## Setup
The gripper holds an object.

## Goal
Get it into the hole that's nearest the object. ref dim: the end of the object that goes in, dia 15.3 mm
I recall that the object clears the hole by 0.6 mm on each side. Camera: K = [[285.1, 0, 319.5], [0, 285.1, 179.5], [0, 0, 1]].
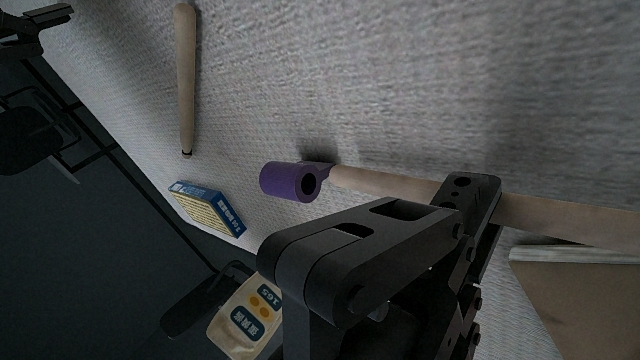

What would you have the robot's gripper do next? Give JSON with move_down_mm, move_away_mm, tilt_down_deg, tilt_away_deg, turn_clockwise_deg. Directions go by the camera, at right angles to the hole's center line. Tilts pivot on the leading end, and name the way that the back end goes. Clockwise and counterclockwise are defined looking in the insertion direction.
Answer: {"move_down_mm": 9.4, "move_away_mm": -2.5, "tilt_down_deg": -3, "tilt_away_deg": 4, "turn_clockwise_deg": 0}
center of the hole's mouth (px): [308, 184]
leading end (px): [333, 174]
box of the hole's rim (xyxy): [300, 172, 316, 195]
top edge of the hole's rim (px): [310, 172]
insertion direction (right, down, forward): [-0.75, -0.11, 0.66]
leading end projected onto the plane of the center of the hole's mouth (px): [312, 171]
